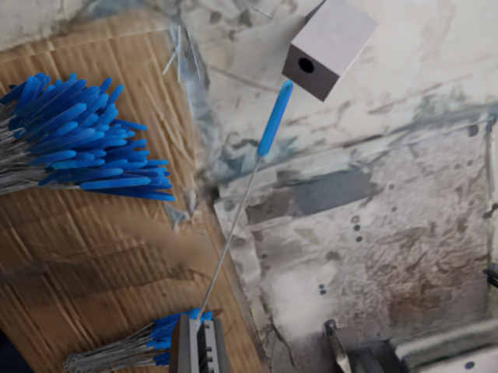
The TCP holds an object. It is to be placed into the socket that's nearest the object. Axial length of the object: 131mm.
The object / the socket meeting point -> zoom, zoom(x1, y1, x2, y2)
zoom(240, 20, 340, 120)
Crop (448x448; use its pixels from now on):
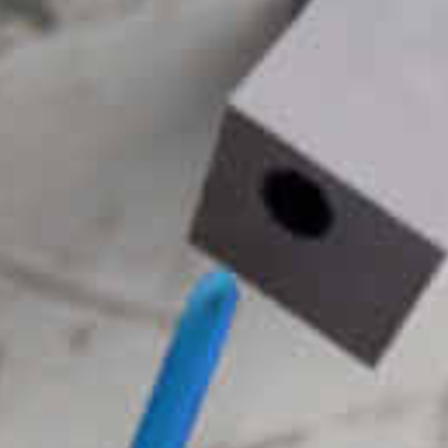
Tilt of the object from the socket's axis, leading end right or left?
Left
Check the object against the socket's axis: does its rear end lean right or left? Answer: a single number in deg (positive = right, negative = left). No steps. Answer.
16
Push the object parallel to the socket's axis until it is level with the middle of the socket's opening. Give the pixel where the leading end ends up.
(279, 205)
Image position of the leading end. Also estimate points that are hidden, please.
(223, 276)
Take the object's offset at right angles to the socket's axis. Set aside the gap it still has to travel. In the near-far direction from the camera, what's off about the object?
It's too far from the camera.
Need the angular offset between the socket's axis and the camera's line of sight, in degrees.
53
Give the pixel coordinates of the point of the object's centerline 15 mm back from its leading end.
(181, 385)
